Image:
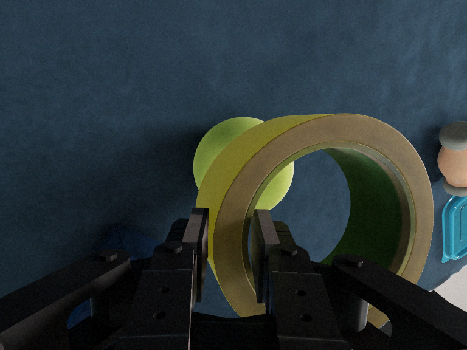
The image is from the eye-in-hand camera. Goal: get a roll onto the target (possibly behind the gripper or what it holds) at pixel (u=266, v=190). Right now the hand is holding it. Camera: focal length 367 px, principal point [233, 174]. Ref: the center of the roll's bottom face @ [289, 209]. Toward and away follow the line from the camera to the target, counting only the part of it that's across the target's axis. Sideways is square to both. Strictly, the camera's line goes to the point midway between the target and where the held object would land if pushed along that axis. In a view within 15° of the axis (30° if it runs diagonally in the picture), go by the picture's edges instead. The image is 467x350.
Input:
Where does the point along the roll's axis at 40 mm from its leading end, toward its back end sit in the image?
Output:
[323, 229]

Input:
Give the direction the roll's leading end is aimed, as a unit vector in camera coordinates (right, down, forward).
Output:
[-0.24, -0.14, 0.96]

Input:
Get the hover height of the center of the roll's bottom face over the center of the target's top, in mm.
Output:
18 mm

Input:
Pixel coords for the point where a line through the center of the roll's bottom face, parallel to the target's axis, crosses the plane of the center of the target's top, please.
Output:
[273, 194]

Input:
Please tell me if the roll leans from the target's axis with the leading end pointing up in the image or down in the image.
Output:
down

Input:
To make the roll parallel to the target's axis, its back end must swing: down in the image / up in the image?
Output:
down

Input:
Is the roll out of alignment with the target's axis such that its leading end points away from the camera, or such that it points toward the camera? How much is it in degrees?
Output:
away, 20°

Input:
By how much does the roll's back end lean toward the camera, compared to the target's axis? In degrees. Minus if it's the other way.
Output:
20

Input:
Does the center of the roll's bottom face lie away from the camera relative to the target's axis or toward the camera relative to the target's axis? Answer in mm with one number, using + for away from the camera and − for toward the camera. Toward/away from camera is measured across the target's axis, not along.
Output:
6

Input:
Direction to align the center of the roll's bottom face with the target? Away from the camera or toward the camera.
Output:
toward
